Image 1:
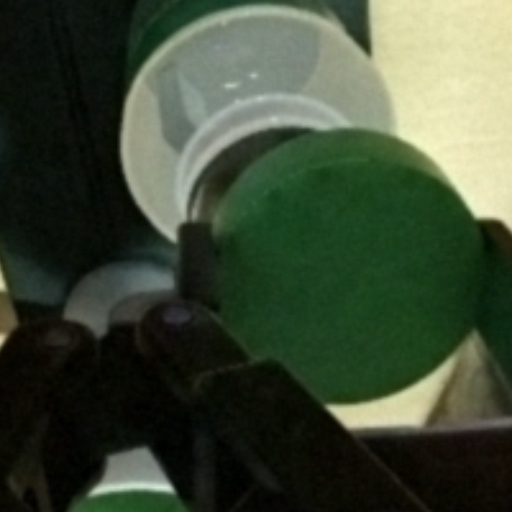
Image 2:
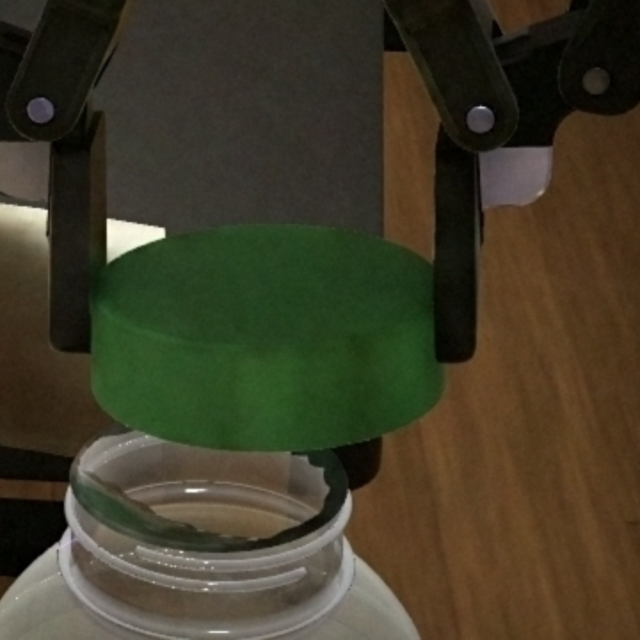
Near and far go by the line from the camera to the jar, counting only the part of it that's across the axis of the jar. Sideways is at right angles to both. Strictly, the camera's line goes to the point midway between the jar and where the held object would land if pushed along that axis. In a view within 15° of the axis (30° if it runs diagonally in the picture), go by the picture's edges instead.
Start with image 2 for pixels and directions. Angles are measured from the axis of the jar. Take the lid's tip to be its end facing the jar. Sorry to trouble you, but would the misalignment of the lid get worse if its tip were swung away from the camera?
No
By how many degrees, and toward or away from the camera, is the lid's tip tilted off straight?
7 degrees, toward the camera.
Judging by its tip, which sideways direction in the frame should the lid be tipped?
Left
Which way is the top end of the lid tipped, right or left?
It's tipped left.
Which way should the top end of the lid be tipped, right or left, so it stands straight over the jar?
It should be tipped right.
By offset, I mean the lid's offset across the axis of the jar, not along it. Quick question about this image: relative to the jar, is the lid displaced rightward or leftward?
It's displaced rightward.
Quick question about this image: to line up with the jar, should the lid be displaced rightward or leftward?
It should be displaced leftward.
